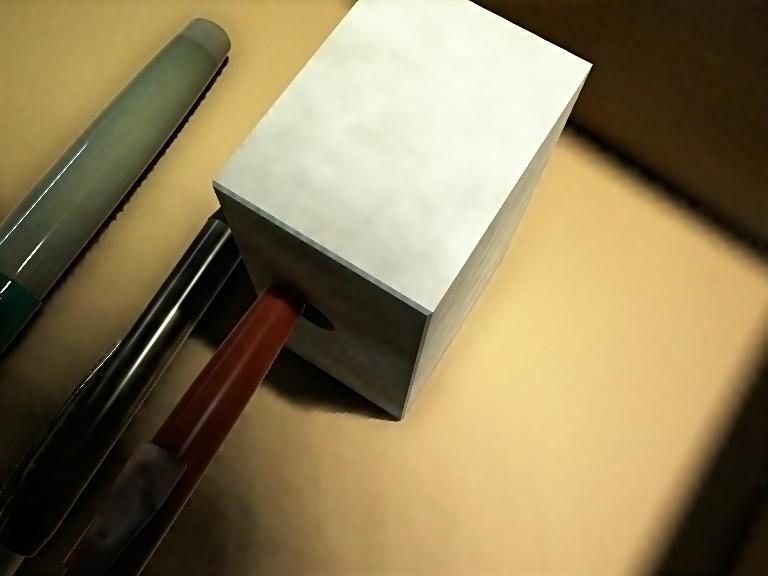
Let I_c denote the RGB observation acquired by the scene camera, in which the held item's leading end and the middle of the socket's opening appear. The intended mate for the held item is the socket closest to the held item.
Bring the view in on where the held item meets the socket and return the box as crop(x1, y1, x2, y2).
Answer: crop(140, 230, 410, 500)
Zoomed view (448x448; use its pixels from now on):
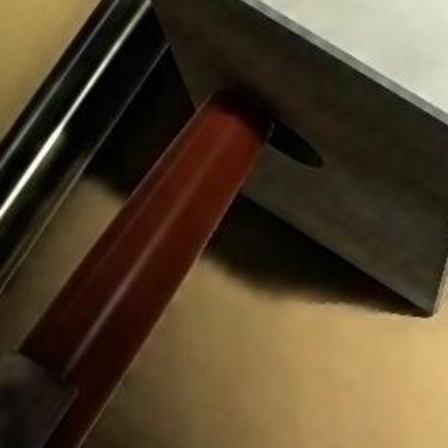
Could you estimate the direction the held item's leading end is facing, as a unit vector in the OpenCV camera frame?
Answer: [0.49, -0.79, 0.37]
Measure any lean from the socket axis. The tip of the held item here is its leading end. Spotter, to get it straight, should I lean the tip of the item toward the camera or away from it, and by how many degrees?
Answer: Toward the camera, 4°
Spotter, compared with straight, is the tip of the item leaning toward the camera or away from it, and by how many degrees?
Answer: Away from the camera, 4°
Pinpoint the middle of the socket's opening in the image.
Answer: (276, 134)
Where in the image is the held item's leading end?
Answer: (246, 106)
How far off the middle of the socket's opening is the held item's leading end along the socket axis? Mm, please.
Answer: 1 mm
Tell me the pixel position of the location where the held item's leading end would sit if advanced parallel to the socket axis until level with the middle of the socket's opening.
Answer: (250, 101)
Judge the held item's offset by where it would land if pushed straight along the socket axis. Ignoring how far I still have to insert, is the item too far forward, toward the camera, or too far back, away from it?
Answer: It's too far forward.
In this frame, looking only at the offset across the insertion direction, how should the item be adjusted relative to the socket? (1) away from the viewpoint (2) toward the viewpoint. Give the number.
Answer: 1
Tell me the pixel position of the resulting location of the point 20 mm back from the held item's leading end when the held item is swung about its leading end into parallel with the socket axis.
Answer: (136, 258)
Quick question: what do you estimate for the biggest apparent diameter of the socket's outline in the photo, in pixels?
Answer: 113
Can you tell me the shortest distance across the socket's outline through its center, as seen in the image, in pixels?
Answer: 25
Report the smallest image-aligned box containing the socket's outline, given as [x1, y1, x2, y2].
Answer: [229, 99, 324, 168]
